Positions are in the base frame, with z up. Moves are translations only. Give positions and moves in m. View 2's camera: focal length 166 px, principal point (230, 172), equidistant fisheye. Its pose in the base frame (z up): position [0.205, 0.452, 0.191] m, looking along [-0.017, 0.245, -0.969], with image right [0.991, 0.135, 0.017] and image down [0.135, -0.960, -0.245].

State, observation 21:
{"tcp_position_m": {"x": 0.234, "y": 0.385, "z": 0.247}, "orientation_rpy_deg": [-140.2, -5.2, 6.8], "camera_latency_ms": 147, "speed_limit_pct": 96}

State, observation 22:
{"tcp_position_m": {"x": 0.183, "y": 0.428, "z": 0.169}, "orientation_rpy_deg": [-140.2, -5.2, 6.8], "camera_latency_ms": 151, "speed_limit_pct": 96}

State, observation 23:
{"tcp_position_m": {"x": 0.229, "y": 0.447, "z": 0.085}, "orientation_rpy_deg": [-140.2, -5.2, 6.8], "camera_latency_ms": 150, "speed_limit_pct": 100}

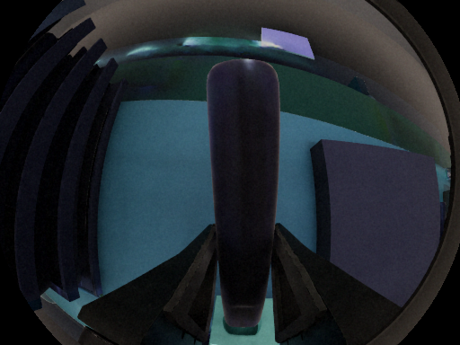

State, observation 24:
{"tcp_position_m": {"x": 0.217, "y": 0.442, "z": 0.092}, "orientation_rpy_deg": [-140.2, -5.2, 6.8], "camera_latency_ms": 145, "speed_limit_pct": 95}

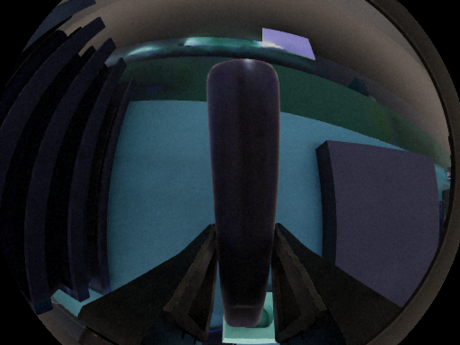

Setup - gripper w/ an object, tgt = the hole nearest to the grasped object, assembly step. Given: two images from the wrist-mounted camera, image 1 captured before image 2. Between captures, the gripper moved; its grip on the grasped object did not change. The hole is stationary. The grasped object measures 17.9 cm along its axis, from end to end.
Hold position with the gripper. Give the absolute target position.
{"x": 0.217, "y": 0.442, "z": 0.092}
